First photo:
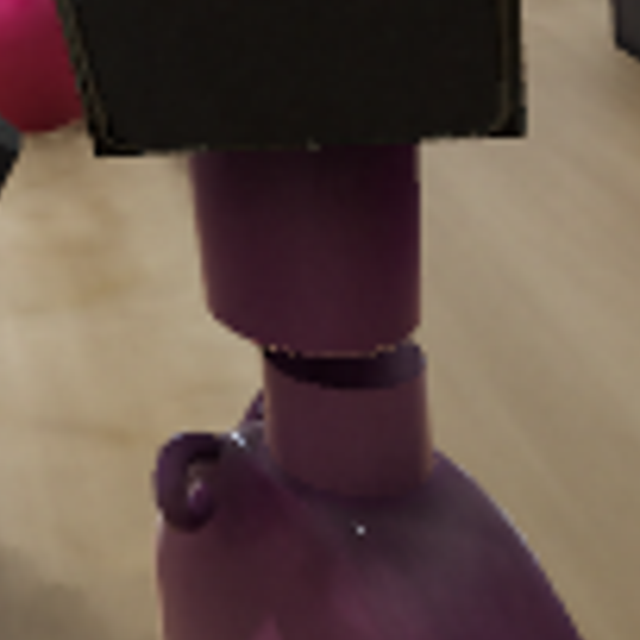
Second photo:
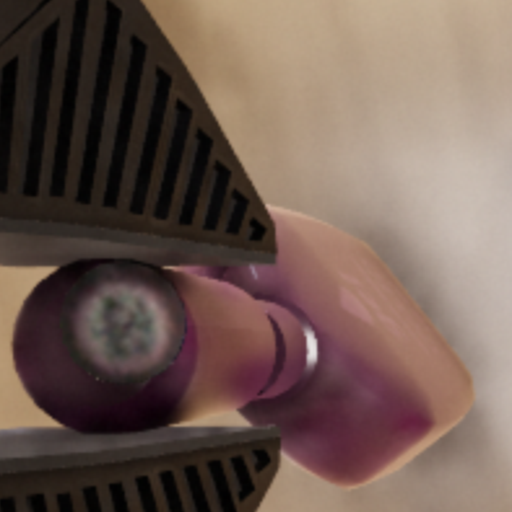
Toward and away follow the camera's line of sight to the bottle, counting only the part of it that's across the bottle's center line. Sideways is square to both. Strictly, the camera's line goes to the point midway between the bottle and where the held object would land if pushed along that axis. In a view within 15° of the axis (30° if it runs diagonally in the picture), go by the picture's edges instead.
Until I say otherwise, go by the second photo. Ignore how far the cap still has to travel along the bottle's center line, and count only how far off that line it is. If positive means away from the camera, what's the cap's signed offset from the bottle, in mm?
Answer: +2 mm

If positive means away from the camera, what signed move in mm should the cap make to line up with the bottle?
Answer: -2 mm
